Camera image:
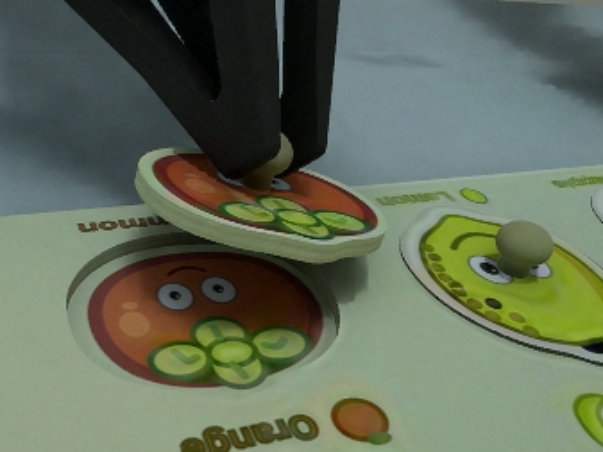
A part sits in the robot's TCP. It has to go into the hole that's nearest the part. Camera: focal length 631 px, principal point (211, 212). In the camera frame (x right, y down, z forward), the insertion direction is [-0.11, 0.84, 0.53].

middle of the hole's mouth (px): (205, 298)
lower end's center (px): (261, 206)
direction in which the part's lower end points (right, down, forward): [-0.24, 0.90, 0.36]

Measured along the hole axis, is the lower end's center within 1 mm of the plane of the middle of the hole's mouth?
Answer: no
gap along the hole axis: 13.9 mm
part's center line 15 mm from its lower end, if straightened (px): (273, 141)
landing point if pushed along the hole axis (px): (252, 259)

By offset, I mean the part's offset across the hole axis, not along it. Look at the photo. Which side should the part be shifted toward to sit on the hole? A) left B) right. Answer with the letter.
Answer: A

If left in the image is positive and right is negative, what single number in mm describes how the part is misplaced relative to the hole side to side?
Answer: -8.4 mm

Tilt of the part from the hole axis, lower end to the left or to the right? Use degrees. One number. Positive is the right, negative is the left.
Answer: -7

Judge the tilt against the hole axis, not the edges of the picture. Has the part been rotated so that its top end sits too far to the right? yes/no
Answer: yes

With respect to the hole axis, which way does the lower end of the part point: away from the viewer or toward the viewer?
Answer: toward

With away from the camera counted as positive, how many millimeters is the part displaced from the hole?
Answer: 15.6 mm

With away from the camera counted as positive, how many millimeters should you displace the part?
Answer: -15.6 mm
